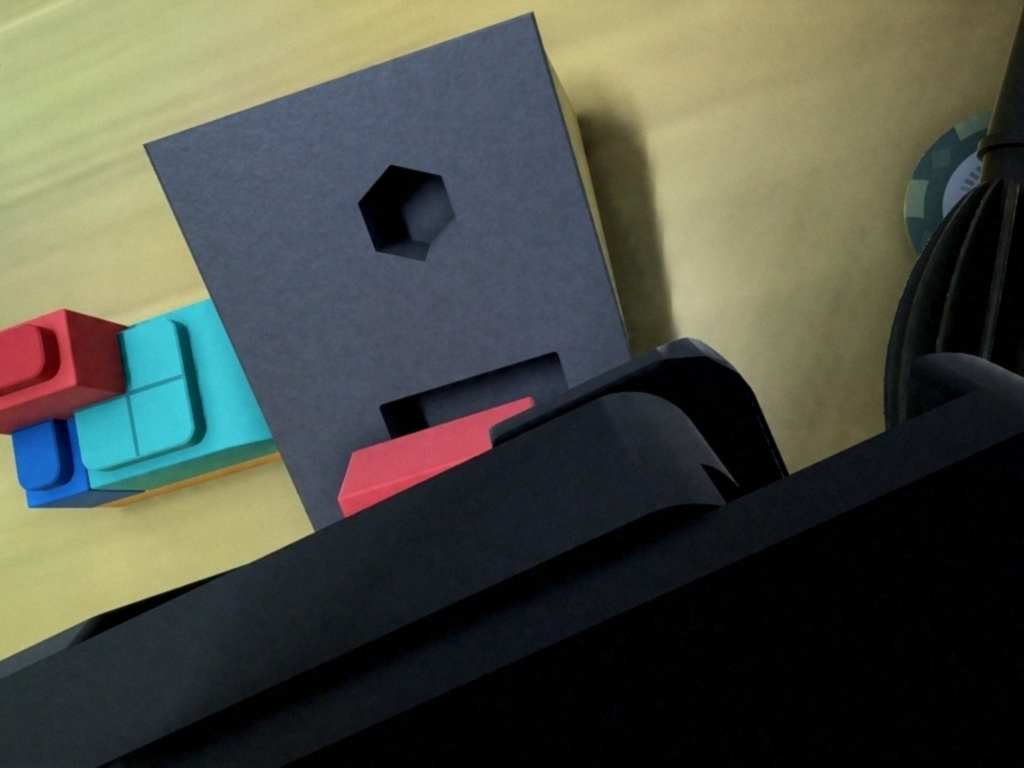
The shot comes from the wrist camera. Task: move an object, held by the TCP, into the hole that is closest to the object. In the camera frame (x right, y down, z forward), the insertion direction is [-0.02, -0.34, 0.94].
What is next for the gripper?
Swing the object's rear end 3.9° away from the viewer, pivoting on its leading end. Move the object 3.9 mm to the right and 5.1 mm toward the viewer. Then slide it straight in.
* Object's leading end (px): x=456, y=465
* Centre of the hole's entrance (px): x=481, y=420
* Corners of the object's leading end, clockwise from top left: x=351, y=452, x=532, y=395, x=558, y=478, x=382, y=533
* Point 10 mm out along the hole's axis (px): x=481, y=443
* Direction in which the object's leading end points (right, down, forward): [-0.05, -0.28, 0.96]
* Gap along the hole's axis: 8.3 mm
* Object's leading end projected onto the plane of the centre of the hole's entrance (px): x=457, y=445
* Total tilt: 4.1°
